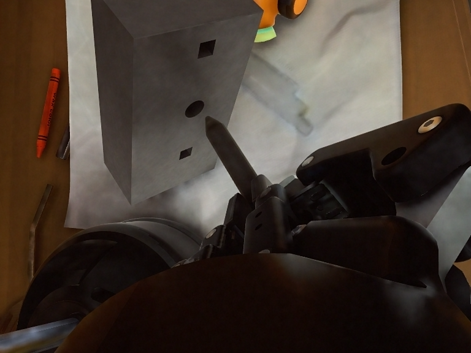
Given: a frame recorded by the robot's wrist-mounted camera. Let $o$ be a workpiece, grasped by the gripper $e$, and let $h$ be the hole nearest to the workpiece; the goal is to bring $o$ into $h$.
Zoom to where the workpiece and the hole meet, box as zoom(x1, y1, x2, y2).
zoom(150, 80, 260, 190)
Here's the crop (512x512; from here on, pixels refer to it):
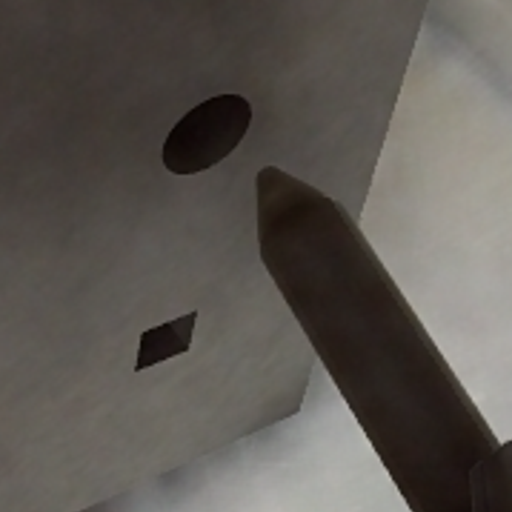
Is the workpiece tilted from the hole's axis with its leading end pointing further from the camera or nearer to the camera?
further
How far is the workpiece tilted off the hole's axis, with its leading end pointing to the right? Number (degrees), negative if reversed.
+5
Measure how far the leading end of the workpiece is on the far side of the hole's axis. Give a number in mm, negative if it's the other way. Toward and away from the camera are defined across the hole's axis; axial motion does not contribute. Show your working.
Leading end at [266, 173], hole at [207, 135]
Gap along the axis ≈ 8.5 mm
Pushed straight in, it lands at [229, 128]
Its miss has a component of 8.8 px further from the camera
Scale that way ≈ 4.35 px/mm
Offset = 8.8 / 4.35 = 2.0 mm
Final answer: +2.0
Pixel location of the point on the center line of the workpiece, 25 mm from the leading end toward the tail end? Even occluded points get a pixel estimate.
[349, 306]
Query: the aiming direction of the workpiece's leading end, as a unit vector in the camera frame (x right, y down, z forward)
[-0.43, -0.71, 0.56]
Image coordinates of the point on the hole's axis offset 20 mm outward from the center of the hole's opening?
[295, 245]
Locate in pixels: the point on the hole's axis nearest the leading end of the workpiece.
[244, 181]
